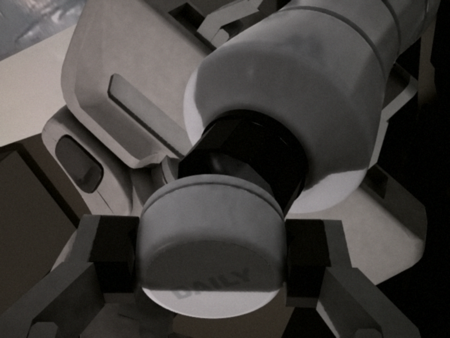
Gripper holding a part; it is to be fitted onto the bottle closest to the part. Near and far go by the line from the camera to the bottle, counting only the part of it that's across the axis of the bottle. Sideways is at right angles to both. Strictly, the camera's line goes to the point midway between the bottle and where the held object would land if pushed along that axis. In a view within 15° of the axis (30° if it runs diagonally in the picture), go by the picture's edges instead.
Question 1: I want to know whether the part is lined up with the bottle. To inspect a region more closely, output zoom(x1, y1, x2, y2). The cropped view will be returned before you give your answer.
zoom(120, 98, 360, 338)
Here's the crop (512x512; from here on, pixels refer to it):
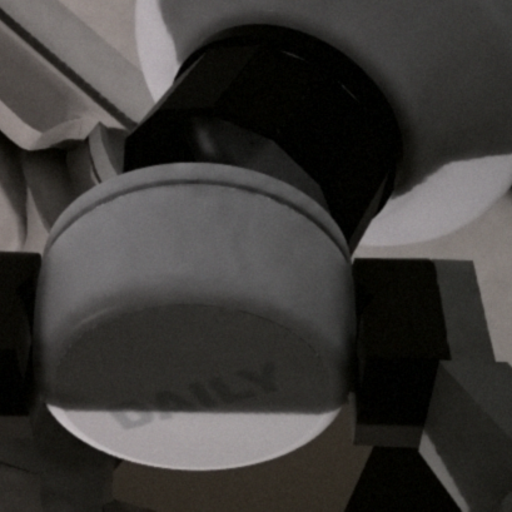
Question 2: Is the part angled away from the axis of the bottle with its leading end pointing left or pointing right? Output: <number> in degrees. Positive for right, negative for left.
-24
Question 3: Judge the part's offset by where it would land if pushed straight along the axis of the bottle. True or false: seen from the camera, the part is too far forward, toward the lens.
False
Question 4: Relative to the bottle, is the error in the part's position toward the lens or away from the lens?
Away from the lens
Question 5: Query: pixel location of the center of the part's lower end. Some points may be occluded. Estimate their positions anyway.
(197, 272)
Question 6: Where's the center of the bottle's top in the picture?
(230, 210)
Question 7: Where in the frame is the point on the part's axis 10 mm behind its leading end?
(195, 333)
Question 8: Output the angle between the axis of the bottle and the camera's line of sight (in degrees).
50°
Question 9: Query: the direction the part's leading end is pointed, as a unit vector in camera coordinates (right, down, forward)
[0.01, -0.68, 0.74]
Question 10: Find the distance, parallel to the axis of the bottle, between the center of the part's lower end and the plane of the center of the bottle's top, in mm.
10.0 mm
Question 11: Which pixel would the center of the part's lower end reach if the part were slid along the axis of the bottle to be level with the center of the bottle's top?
(231, 223)
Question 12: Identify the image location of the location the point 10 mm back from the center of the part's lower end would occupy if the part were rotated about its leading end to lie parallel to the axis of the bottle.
(160, 325)
